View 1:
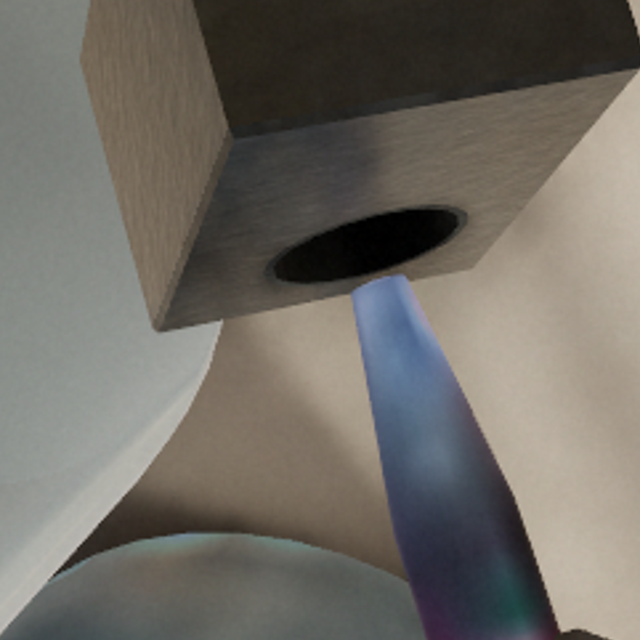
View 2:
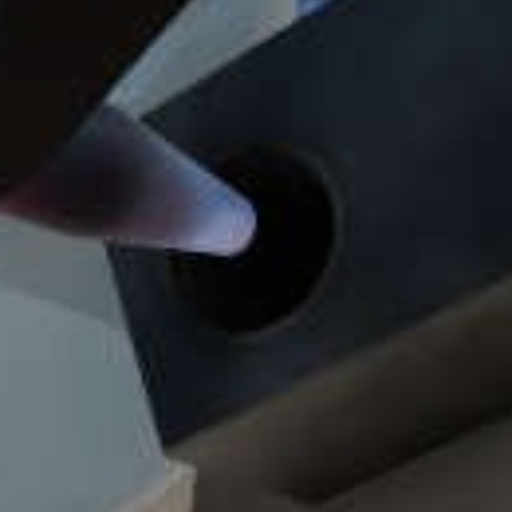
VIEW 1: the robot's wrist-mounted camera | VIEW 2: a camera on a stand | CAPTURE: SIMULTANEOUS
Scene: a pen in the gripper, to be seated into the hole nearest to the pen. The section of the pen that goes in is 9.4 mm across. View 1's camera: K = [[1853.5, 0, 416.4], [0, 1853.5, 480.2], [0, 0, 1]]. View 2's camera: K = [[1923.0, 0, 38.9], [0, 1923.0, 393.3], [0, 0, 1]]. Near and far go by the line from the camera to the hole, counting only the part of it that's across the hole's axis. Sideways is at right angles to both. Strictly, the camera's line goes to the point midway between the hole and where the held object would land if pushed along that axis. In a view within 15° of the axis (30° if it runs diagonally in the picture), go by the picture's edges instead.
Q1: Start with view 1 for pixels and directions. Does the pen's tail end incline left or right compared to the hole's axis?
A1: right
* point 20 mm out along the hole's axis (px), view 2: x=95, y=159
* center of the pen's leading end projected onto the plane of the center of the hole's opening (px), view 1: x=366, y=245
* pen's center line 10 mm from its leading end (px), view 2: x=152, y=195
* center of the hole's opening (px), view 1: x=366, y=247
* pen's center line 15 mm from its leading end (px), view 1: x=440, y=475
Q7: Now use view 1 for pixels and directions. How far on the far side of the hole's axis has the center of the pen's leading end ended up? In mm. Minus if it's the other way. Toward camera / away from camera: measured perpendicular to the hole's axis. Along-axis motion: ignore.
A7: -0.4
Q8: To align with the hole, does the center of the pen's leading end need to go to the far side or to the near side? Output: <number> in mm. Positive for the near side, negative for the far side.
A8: -0.4
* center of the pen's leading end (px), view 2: x=230, y=225
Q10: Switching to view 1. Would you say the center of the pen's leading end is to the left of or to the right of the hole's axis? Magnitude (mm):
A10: right, 0.1 mm
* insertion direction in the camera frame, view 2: [0.60, 0.21, 0.77]
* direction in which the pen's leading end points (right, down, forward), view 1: [-0.31, -0.95, 0.09]
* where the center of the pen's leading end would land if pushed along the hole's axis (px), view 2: x=252, y=237
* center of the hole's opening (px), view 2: x=249, y=240
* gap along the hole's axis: 3.2 mm
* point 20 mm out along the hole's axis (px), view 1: x=440, y=500
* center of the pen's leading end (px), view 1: x=378, y=285
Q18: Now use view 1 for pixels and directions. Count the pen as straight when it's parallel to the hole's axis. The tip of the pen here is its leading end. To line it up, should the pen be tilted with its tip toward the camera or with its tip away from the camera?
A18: Tilt it 3° with its tip away from the camera.
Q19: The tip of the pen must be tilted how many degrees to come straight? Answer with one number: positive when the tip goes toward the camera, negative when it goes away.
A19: -3°
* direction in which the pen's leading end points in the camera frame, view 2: [0.62, 0.15, 0.77]
